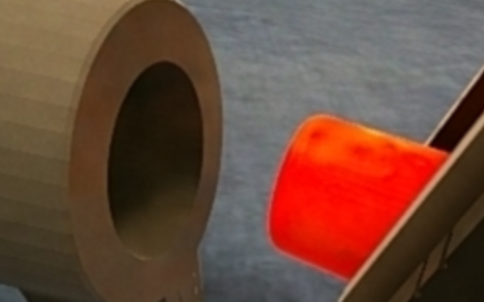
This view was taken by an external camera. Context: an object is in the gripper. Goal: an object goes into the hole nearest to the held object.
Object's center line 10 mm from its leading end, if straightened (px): (360, 195)
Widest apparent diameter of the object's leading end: 140 px
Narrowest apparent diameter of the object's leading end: 30 px
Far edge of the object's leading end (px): (302, 183)
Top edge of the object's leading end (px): (311, 112)
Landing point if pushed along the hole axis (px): (172, 154)
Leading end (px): (289, 180)
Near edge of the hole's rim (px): (108, 153)
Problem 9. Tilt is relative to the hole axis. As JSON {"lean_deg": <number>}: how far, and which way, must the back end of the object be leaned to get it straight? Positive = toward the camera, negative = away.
{"lean_deg": 4}
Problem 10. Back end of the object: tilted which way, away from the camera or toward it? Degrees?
Away from the camera, 4°
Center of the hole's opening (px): (161, 164)
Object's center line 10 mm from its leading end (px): (359, 205)
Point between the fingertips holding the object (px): (450, 260)
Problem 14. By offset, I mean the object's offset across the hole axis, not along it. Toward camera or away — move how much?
2.7 mm toward the camera.
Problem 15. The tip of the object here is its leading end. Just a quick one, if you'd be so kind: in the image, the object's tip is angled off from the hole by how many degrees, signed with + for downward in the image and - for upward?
-8°
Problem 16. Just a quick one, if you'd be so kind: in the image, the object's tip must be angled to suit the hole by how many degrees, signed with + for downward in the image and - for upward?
+8°
